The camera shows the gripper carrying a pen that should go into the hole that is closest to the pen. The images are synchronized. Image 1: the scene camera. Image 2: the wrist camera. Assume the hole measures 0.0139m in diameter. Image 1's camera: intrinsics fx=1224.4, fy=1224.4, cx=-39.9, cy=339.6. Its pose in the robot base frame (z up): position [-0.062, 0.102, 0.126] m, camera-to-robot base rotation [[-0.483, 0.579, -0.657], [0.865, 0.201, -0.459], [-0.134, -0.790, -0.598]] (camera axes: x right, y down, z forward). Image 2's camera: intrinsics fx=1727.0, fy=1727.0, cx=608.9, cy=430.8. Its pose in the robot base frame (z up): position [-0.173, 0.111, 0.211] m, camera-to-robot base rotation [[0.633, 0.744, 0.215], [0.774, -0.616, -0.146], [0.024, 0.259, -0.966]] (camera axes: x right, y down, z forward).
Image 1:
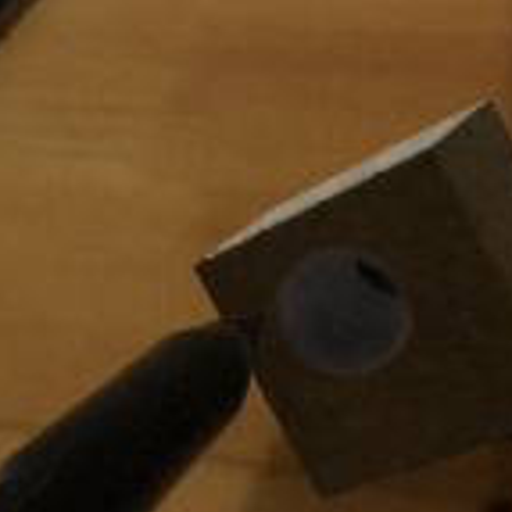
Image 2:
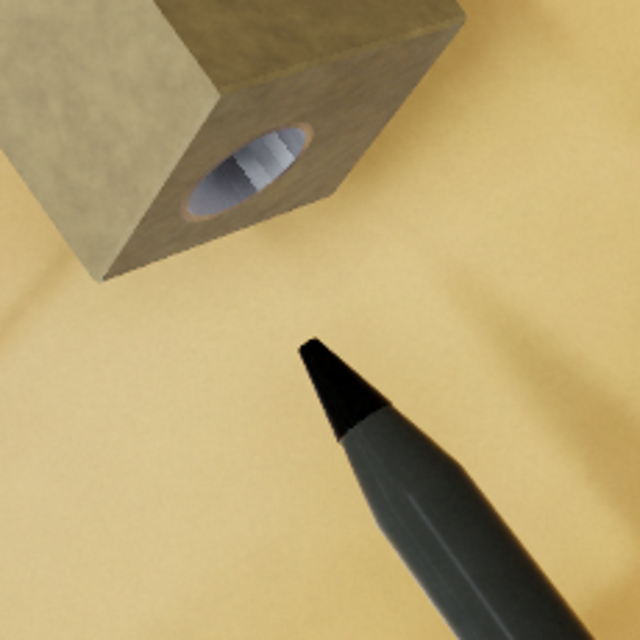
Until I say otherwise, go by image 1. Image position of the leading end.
(256, 320)
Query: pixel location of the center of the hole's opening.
(340, 312)
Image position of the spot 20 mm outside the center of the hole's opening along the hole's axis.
(286, 369)
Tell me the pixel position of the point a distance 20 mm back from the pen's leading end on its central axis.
(186, 388)
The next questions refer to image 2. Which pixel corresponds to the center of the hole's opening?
(247, 172)
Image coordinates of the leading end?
(306, 343)
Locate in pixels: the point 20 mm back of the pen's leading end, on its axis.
(429, 509)
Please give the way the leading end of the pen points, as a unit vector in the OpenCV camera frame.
[-0.60, -0.80, 0.07]
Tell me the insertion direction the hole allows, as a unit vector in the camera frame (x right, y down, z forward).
[-0.59, -0.81, 0.08]
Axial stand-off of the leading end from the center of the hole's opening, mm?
18 mm
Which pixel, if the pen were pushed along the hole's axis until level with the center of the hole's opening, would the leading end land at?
(199, 194)
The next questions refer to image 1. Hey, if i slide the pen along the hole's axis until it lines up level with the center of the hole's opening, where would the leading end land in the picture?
(309, 274)
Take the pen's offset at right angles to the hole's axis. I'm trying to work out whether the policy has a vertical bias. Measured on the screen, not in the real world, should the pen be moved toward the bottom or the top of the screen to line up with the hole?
Bottom
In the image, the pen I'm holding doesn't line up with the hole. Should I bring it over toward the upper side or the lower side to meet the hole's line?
lower
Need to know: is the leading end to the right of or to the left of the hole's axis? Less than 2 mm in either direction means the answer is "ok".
Left
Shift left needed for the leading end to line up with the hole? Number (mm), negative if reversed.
-4
